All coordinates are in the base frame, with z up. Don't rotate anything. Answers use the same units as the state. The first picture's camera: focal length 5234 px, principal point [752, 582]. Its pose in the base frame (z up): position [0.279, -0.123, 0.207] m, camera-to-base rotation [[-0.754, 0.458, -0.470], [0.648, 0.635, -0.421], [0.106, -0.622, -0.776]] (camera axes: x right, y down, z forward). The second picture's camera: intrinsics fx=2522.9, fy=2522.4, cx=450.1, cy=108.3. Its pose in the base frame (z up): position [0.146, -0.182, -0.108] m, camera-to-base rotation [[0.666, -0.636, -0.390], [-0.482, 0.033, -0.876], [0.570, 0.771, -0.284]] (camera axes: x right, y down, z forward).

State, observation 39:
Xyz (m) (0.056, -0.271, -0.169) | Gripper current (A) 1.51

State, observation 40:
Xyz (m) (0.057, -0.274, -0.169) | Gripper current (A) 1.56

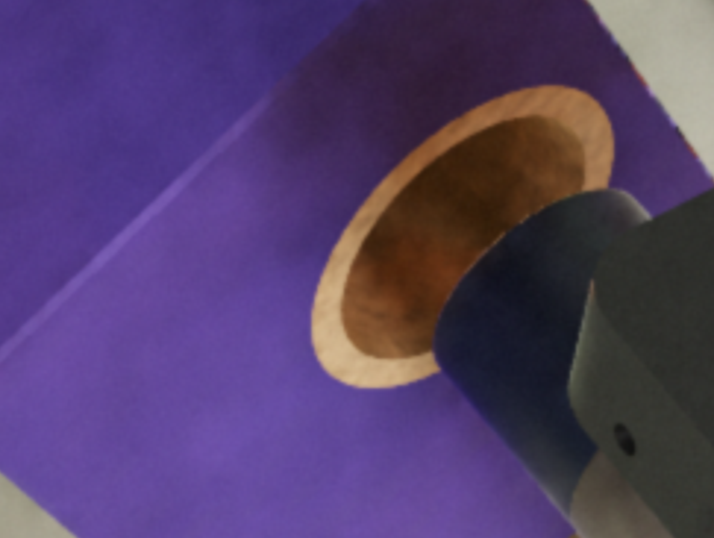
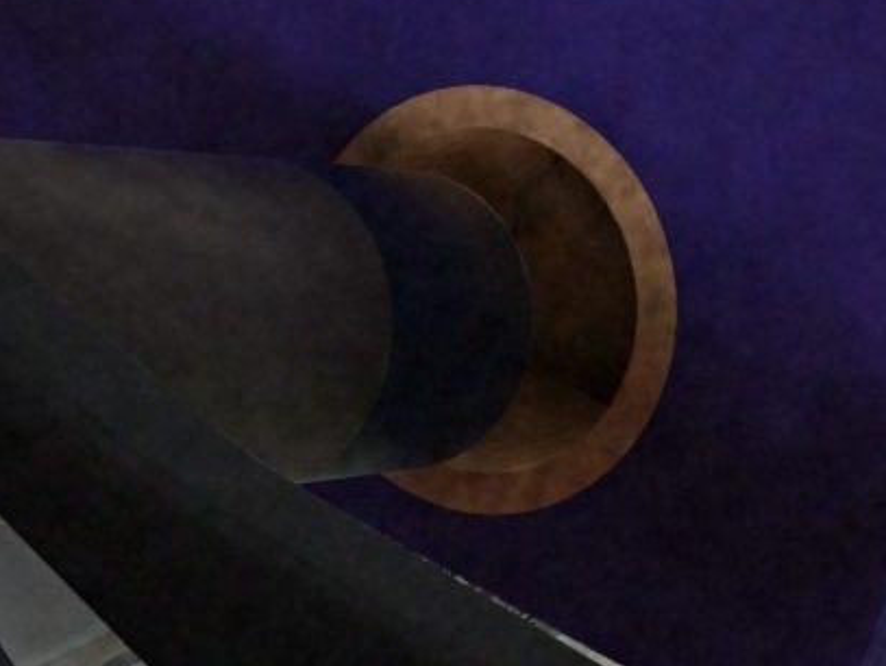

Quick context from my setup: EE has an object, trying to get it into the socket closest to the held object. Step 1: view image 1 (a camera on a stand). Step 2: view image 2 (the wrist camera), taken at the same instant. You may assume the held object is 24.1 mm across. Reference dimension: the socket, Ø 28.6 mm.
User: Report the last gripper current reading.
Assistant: 1.56 A
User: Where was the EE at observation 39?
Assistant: (0.056, -0.271, -0.169)
